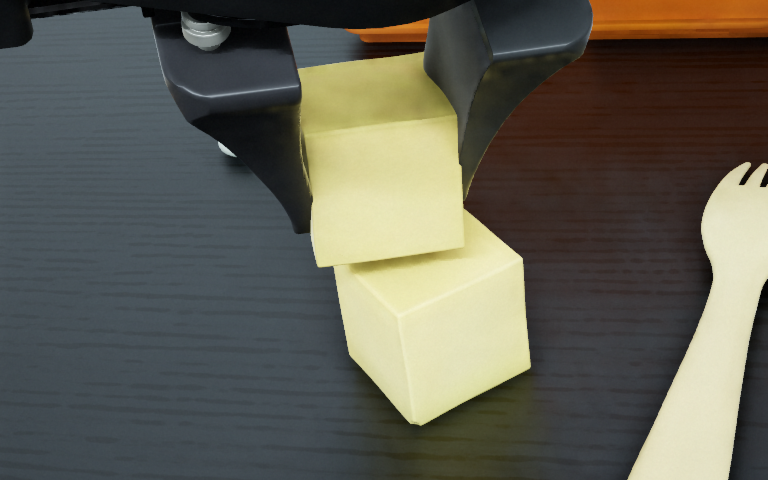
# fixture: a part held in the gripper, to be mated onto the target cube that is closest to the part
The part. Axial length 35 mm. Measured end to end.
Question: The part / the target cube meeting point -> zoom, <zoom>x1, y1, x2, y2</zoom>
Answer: <zoom>260, 50, 680, 470</zoom>
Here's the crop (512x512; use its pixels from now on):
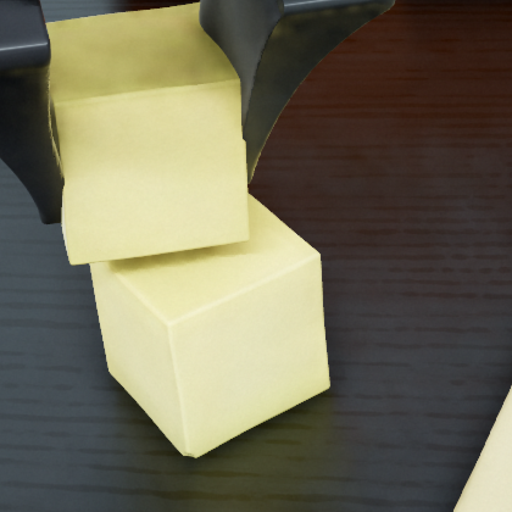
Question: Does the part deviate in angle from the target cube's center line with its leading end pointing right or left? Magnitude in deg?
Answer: left, 5 degrees
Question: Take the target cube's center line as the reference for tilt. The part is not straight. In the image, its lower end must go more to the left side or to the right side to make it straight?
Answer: right
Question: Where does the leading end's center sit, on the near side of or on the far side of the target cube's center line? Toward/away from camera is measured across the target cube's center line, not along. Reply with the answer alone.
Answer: far side
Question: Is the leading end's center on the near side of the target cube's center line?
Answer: no
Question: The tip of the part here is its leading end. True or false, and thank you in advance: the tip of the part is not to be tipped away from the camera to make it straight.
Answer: False
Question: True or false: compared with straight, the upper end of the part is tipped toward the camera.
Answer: False
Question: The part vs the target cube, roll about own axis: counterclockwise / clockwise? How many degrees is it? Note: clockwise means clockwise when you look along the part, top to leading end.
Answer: clockwise, 20 degrees
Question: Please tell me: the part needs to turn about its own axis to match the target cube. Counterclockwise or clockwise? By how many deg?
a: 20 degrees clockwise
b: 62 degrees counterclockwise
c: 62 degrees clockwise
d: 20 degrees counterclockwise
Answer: d
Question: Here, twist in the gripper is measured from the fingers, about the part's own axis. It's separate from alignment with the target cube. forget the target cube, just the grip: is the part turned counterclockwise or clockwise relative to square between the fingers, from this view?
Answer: clockwise
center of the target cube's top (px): (199, 244)
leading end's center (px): (147, 207)
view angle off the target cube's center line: 53 degrees
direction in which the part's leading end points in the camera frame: [0.06, 0.82, 0.57]
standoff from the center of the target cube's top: 7 mm
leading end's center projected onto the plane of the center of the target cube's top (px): (152, 234)
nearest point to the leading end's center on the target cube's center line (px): (195, 216)
